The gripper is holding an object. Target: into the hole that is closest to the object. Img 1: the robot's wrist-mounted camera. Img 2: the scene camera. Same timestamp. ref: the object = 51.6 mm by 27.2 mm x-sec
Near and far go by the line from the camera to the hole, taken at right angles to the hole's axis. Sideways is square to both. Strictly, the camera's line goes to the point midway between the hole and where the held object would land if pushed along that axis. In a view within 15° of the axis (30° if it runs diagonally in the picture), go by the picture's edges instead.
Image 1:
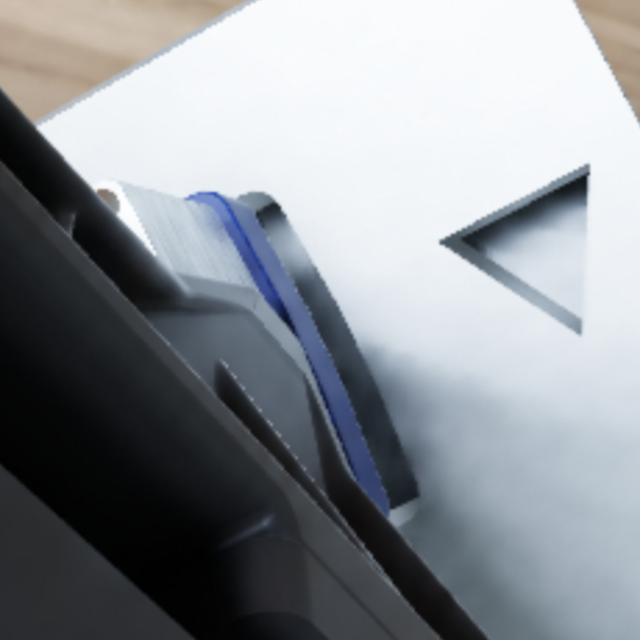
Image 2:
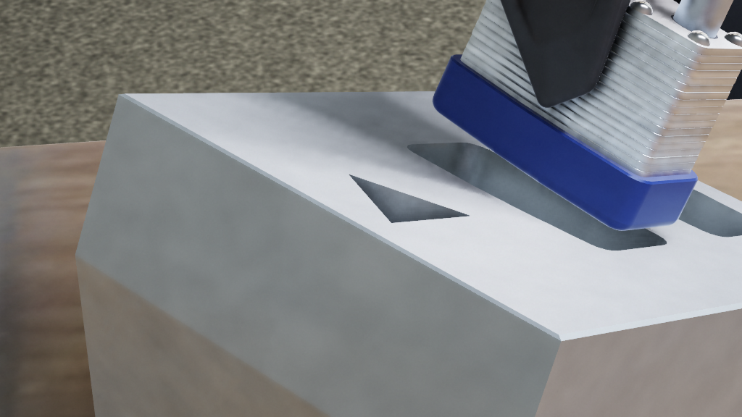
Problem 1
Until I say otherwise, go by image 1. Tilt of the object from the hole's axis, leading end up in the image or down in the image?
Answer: Down

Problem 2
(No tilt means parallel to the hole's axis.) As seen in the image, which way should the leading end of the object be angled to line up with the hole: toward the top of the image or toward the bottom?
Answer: top

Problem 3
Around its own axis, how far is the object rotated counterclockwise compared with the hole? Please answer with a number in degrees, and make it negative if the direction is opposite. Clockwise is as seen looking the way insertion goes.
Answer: 1

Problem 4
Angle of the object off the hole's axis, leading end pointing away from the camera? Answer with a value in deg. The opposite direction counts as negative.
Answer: -1

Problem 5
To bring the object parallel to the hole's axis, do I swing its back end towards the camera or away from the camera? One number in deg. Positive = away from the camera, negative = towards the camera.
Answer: -1

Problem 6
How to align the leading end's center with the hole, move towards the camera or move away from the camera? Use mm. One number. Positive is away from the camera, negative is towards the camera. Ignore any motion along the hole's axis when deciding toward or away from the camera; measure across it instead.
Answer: -2

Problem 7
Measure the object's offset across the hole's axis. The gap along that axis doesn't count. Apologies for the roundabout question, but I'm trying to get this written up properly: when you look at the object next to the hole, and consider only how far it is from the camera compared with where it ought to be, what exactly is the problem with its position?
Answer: It's too far from the camera

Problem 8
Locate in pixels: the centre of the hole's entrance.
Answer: (271, 381)

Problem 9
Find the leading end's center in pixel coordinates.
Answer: (248, 390)

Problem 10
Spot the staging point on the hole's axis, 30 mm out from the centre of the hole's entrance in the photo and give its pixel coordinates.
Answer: (199, 412)

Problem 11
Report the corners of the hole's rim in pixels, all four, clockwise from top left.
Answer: (115, 263), (274, 176), (437, 507), (267, 587)

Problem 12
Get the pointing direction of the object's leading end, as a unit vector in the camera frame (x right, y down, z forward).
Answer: [0.28, 0.14, 0.95]

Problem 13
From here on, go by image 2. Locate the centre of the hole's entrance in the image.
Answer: (535, 193)

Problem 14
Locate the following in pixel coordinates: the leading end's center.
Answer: (549, 166)

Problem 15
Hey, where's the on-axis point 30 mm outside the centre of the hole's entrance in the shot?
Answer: (582, 52)

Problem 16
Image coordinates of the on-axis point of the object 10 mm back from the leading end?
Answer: (570, 122)

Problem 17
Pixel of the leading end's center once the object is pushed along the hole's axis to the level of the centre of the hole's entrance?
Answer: (540, 193)

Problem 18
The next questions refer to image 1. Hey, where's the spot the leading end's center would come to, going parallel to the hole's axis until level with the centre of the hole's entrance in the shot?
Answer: (260, 385)

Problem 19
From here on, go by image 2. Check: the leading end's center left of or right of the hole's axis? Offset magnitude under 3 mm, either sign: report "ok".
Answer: ok
